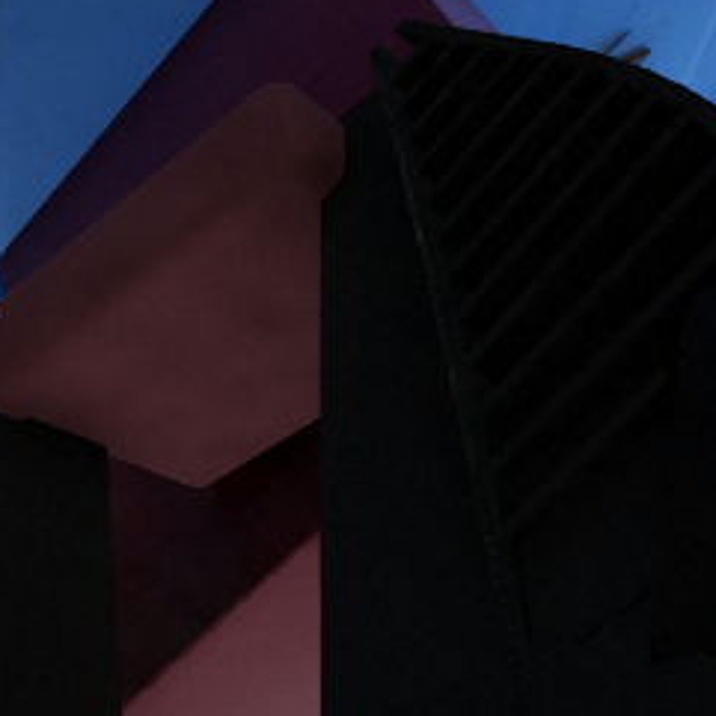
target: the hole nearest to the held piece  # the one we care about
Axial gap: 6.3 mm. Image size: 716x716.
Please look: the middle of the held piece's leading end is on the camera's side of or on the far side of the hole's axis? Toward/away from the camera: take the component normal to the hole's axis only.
camera's side
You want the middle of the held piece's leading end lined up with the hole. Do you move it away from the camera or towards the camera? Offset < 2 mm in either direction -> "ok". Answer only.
away
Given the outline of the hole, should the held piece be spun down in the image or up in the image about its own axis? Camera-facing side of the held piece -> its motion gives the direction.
up
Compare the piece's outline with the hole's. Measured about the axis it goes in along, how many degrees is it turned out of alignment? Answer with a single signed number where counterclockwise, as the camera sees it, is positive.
-12 degrees
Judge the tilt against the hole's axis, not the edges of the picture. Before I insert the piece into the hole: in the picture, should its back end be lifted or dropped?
Dropped
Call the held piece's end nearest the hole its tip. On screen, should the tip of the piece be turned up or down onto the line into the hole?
up
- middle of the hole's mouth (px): (343, 350)
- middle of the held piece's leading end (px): (339, 372)
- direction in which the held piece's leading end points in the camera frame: [0.66, 0.44, 0.61]
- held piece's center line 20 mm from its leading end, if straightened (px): (221, 321)
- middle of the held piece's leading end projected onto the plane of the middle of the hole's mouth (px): (371, 386)
